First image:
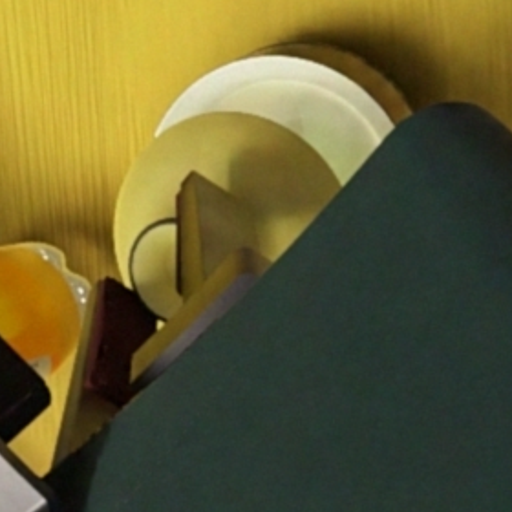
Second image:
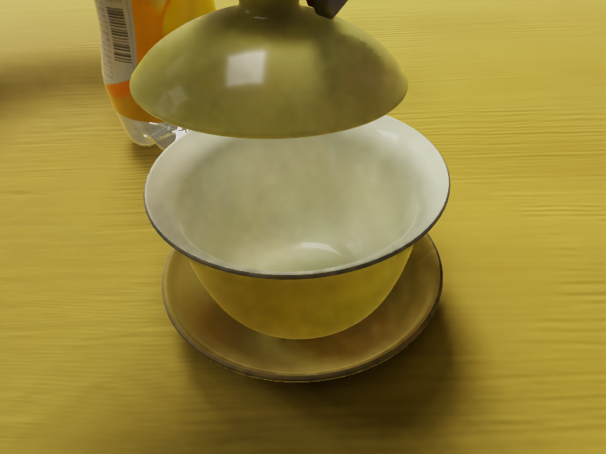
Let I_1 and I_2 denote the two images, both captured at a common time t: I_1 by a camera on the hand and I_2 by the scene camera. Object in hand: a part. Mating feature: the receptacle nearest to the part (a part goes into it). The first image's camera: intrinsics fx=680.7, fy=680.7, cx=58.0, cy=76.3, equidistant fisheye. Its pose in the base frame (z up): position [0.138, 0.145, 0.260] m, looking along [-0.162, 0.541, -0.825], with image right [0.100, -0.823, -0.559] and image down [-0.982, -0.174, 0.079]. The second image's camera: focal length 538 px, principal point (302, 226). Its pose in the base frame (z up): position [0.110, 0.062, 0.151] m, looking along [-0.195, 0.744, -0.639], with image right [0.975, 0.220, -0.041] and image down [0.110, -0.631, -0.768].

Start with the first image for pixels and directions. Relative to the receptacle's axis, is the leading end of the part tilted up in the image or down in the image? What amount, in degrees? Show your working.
Leading end at (228, 244)
30 mm back along its center line: (178, 273)
If it were straight, that would be at (185, 280)
The difference has a component of 5.8 px up in the image
At about 3.8 px/mm, that's 5.8 / 3.8 = 1.5 mm
Its tail end leans asin(1.5 / 30) = 3° that way, so its leading end points down in the image
Final answer: 3° down
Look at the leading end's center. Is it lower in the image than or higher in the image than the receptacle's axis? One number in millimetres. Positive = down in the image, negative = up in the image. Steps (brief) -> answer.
Leading end at (228, 244), receptacle at (272, 201)
Gap along the axis ≈ 27.2 mm
Pushed straight in, it lands at (258, 218)
Its miss has a component of 19.3 px down in the image
Scale that way ≈ 3.07 px/mm
Offset = 19.3 / 3.07 = 6.3 mm
Final answer: 6.3
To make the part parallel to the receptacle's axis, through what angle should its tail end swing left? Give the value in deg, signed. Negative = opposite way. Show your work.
Leading end at (228, 244)
30 mm back along its center line: (178, 273)
If it were straight, that would be at (185, 280)
The difference has a component of 8.2 px left
At about 3.84 px/mm, that's 8.2 / 3.84 = 2.1 mm
Its tail end leans asin(2.1 / 30) = 4° that way, so its leading end points right
Final answer: -4
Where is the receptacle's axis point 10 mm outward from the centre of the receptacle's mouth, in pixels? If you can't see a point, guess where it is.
(263, 209)
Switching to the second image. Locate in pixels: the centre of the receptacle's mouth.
(296, 170)
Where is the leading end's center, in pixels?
(270, 78)
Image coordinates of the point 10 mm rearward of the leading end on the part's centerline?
(270, 42)
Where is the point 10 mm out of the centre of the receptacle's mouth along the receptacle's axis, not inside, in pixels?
(294, 141)
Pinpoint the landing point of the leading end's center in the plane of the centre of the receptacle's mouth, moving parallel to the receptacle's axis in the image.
(277, 162)
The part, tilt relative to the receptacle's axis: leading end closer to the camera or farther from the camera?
Closer
